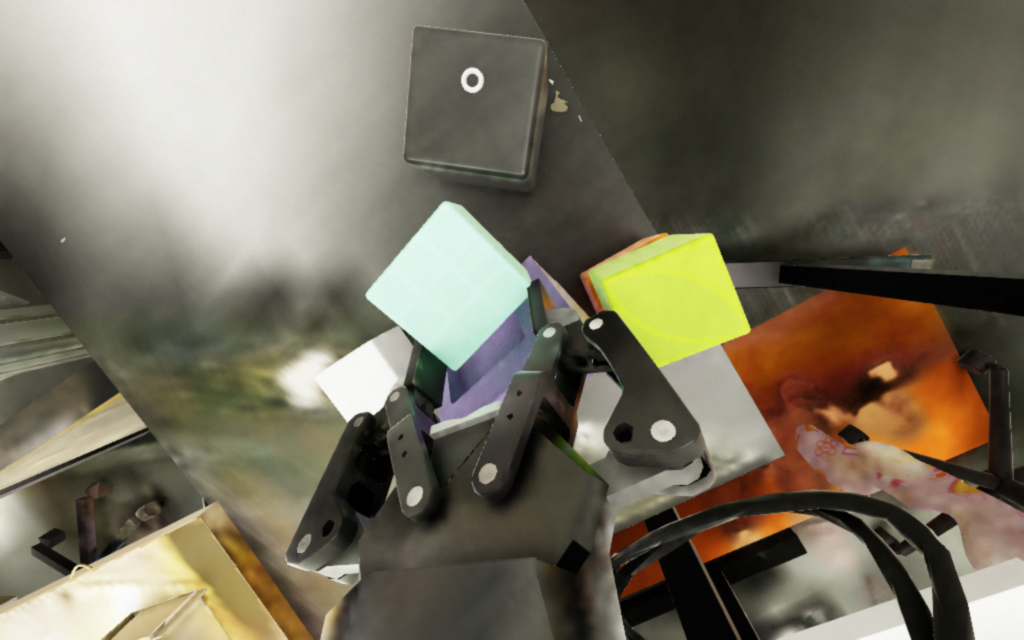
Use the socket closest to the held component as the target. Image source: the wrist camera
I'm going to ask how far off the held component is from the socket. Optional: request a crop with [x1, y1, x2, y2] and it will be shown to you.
[370, 170, 690, 490]
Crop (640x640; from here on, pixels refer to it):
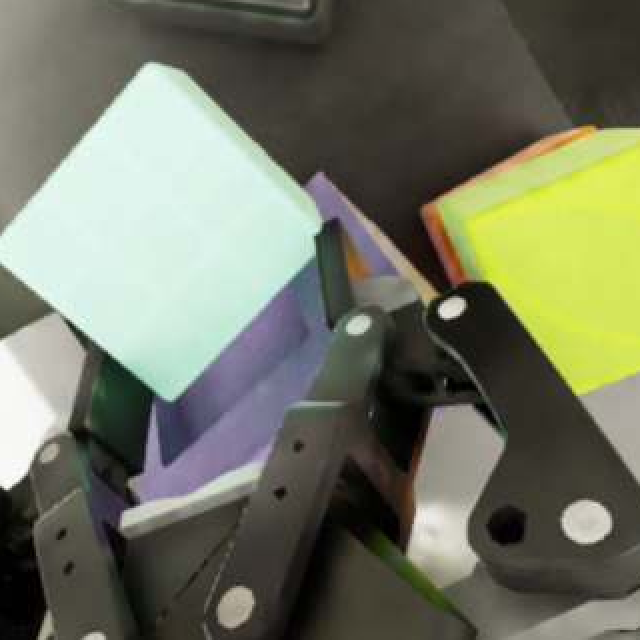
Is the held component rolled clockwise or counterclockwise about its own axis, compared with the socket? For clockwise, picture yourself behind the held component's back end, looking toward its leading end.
Counterclockwise
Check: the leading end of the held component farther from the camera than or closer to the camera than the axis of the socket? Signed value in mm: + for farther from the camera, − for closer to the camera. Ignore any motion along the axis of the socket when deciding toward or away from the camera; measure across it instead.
-22.3
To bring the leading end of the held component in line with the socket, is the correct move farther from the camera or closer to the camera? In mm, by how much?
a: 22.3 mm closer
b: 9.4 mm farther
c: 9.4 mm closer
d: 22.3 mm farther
d
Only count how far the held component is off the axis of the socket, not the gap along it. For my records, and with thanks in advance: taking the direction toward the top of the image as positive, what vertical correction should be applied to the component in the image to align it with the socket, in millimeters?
-18.7 mm
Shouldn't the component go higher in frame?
No
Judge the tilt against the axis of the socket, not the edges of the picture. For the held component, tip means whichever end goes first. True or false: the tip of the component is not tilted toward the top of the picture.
True
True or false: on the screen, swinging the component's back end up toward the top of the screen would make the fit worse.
True
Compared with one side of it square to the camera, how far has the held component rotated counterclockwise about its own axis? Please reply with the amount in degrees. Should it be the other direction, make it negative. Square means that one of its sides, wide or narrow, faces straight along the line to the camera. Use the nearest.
-12
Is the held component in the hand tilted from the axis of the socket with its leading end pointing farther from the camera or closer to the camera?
Closer
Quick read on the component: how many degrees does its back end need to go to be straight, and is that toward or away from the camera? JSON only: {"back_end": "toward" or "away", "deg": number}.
{"back_end": "toward", "deg": 19}
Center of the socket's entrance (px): (220, 350)
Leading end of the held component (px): (251, 295)
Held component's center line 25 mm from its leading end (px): (184, 236)
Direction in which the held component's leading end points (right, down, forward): [0.73, 0.65, 0.20]
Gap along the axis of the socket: 15.2 mm
